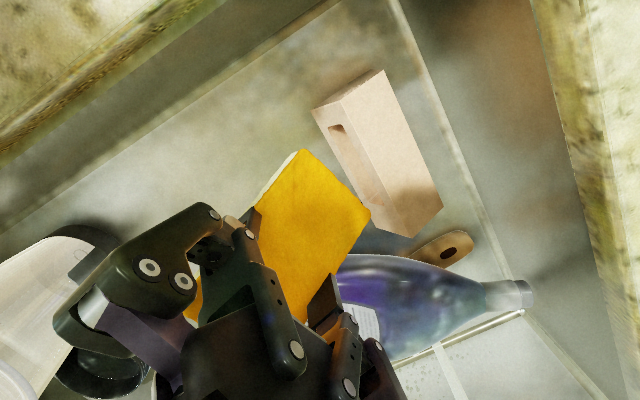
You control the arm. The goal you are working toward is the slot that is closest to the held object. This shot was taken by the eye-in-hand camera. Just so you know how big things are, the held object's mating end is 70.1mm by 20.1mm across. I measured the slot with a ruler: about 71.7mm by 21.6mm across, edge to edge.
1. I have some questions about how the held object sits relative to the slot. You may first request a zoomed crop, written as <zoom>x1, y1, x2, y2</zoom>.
<zoom>200, 0, 470, 270</zoom>
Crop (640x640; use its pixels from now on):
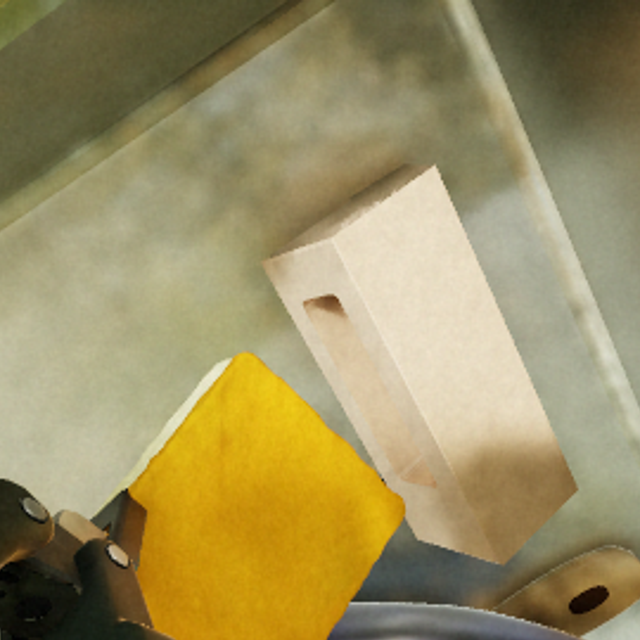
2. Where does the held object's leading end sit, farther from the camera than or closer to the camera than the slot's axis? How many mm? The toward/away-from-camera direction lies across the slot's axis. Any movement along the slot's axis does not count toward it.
Closer, 11.1 mm
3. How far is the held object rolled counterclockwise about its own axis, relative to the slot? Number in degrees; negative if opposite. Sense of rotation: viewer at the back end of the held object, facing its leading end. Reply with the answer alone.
5
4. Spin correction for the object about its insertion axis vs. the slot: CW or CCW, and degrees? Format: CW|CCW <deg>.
CW 5
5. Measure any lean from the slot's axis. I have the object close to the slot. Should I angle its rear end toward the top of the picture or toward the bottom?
Top
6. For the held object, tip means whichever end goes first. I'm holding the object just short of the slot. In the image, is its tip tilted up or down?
Up
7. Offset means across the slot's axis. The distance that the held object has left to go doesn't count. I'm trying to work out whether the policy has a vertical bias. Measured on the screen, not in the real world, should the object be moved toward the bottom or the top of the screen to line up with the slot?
Bottom
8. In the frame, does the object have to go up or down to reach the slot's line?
It has to go down in the frame.
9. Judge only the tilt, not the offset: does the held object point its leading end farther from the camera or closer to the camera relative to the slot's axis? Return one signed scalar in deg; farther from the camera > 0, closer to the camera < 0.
2
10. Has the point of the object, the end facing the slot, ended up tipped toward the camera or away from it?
Away from it
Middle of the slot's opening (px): [370, 396]
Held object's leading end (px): [320, 431]
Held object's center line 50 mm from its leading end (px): [220, 571]
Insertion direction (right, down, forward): [0.74, -0.60, 0.31]
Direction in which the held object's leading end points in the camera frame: [0.55, -0.77, 0.33]
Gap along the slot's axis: 25.6 mm
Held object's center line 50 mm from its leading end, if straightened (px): [186, 540]
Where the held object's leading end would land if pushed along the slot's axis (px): [381, 381]
